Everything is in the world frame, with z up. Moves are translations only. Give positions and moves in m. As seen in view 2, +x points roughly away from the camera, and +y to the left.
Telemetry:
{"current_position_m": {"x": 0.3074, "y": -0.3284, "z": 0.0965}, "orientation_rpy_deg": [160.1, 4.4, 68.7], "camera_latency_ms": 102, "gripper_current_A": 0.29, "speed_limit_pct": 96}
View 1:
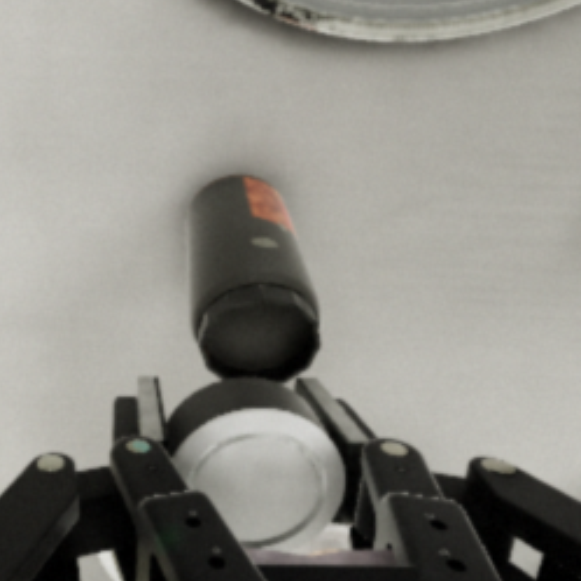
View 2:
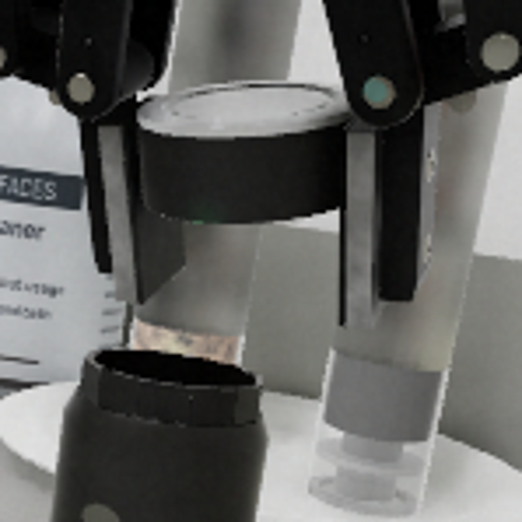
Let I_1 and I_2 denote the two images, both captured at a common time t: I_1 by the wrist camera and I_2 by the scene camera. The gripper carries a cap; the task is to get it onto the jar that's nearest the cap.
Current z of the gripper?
0.0965 m
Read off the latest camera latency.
102 ms
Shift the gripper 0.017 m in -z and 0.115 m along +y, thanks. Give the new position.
{"x": 0.3074, "y": -0.2134, "z": 0.0795}
